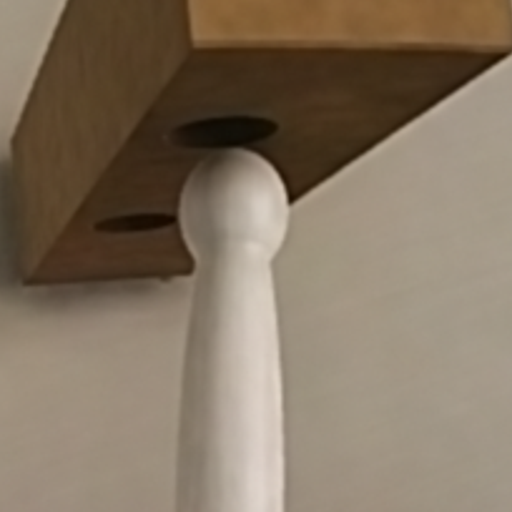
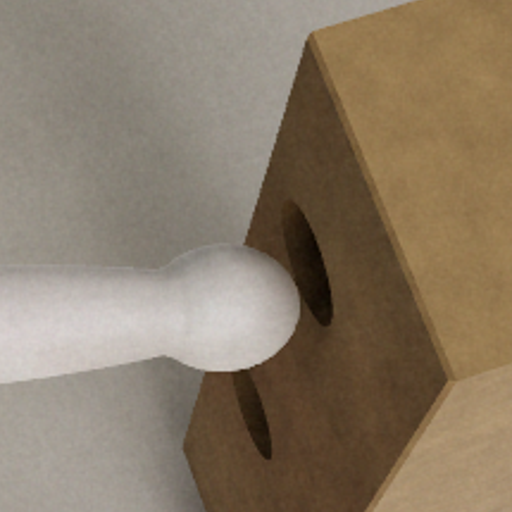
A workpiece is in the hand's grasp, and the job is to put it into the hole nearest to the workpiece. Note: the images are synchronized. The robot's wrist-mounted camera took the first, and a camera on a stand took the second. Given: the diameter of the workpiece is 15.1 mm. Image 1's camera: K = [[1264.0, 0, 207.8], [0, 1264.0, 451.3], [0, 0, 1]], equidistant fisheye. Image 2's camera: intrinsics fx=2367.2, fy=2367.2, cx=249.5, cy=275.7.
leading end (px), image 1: (234, 153)
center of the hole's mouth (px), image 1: (221, 133)
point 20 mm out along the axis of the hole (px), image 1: (236, 273)
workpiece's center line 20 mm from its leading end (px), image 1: (232, 282)
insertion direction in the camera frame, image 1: [-0.10, -0.99, 0.01]
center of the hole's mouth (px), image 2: (306, 262)
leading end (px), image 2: (296, 302)
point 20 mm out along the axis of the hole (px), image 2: (148, 313)
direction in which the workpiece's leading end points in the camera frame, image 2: [0.94, -0.06, 0.34]
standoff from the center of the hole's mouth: 1.8 mm
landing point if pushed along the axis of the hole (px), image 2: (310, 297)
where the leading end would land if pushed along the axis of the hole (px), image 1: (233, 141)
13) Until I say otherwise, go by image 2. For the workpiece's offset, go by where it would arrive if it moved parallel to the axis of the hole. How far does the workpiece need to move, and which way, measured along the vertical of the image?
4.1 mm toward the top
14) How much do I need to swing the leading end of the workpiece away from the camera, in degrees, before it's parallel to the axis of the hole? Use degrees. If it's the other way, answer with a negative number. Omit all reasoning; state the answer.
-8
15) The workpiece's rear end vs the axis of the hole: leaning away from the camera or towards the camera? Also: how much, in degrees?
8° towards
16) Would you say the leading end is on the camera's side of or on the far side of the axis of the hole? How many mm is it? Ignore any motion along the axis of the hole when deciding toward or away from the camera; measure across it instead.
3.4 mm to the far side
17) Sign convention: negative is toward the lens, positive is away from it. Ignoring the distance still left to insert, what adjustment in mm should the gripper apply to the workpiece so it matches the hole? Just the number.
-3.4
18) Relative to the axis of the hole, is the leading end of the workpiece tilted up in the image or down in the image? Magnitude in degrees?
13° down
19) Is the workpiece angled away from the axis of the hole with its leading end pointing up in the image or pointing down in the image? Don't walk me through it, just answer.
down
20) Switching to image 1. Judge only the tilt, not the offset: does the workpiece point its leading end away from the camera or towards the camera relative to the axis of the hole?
away
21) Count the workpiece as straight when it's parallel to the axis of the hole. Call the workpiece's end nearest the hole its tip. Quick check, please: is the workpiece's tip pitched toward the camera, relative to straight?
No
